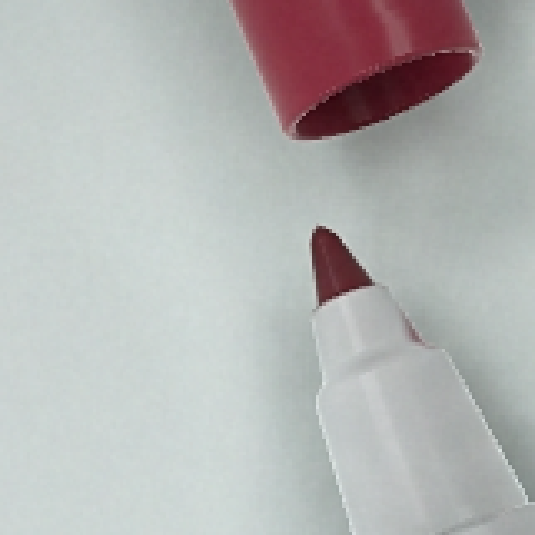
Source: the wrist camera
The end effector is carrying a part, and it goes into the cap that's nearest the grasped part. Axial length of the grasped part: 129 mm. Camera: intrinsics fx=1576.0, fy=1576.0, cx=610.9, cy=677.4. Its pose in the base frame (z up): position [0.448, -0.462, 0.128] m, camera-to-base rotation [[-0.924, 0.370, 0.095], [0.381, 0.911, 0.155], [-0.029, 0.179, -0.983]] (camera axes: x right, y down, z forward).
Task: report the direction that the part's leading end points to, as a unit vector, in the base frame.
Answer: [0.00, -0.99, -0.10]

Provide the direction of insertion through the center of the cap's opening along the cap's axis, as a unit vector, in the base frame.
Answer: [0.00, -1.00, 0.01]

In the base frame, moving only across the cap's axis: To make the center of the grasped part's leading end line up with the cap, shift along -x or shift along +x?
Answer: -x

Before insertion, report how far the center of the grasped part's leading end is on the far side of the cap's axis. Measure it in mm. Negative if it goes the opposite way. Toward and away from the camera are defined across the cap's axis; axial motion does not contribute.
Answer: 1.4

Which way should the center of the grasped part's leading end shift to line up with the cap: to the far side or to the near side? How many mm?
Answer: near side, 1.4 mm

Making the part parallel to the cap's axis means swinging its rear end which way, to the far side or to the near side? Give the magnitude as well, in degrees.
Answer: far side, 6°

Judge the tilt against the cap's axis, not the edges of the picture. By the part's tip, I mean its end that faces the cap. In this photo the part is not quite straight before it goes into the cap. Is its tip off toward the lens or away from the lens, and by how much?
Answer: Away from the lens, 6°

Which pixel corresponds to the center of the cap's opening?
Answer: x=385, y=96

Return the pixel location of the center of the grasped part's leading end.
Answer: x=316, y=223

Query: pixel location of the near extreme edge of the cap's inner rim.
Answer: x=379, y=73

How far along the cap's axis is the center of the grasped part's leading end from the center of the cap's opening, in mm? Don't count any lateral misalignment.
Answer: 6.1 mm

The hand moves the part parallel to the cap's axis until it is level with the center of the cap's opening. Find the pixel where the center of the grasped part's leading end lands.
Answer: x=282, y=143
